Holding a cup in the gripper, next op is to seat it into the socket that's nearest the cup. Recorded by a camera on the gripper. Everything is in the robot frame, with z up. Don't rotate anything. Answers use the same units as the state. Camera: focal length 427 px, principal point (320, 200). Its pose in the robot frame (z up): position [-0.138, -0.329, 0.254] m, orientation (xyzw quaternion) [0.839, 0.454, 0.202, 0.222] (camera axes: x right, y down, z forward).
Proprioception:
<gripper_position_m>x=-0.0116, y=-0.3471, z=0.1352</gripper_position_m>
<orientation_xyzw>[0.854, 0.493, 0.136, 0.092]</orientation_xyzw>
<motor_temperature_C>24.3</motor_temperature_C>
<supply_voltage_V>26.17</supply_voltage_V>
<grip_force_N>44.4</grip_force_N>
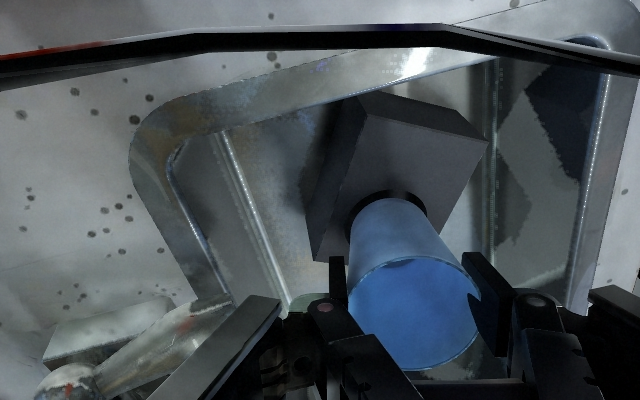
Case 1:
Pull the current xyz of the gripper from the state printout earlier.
x=-0.0116, y=-0.3471, z=0.1352
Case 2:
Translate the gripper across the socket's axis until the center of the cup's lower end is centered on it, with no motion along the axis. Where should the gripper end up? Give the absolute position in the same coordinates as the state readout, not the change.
x=-0.0116, y=-0.3471, z=0.1352
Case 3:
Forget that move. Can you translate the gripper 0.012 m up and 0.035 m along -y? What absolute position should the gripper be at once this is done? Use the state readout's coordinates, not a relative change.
x=-0.0116, y=-0.3821, z=0.1472
